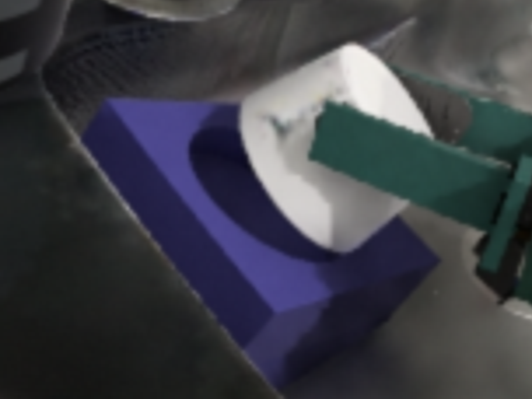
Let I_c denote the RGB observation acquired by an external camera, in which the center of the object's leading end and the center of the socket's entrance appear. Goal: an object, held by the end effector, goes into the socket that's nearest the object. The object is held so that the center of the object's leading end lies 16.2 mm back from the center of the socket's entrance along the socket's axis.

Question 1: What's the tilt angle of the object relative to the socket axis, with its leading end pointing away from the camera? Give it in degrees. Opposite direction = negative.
1
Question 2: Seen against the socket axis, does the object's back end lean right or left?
Right
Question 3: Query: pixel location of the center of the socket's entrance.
[270, 192]
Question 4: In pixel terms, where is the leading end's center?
[302, 171]
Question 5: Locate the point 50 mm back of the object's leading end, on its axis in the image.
[393, 110]
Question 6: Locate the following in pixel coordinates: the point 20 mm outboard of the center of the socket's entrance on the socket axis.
[296, 159]
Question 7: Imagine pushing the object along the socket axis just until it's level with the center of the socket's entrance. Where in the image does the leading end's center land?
[281, 197]
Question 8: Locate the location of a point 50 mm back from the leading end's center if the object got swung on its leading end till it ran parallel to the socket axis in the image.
[370, 86]
